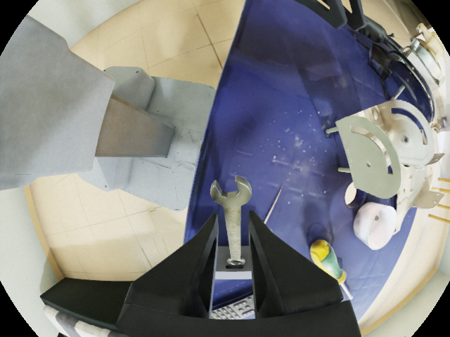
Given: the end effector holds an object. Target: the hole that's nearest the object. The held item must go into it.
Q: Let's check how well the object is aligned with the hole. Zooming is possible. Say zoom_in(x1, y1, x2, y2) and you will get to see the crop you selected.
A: zoom_in(200, 180, 300, 280)
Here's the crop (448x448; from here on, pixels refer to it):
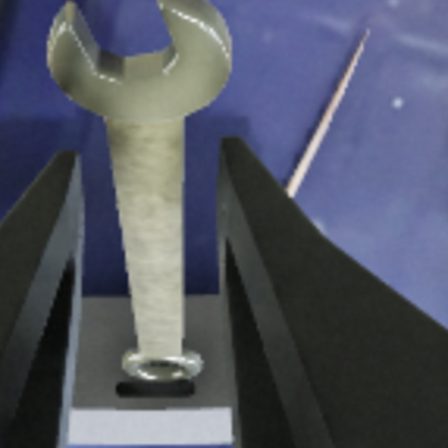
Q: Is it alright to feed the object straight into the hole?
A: Not yet. Tilt the object's tail end 10° away from the camera, pivoting on its leading end. Roll it 2° counterclockwise, as seen from its tail end. Shift the object 0.2 cm left and 0.2 cm towards the camera. Then push it straight in.
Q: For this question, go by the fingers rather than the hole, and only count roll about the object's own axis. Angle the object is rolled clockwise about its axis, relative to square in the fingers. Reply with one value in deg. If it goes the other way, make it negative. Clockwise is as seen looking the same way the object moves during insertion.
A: 3
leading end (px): [162, 376]
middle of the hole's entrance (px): [155, 389]
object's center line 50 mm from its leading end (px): [156, 288]
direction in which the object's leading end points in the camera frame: [0.08, 0.78, 0.62]
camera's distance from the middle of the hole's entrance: 19.4 cm
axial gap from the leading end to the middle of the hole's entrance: 0.2 cm
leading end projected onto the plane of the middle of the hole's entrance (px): [162, 381]
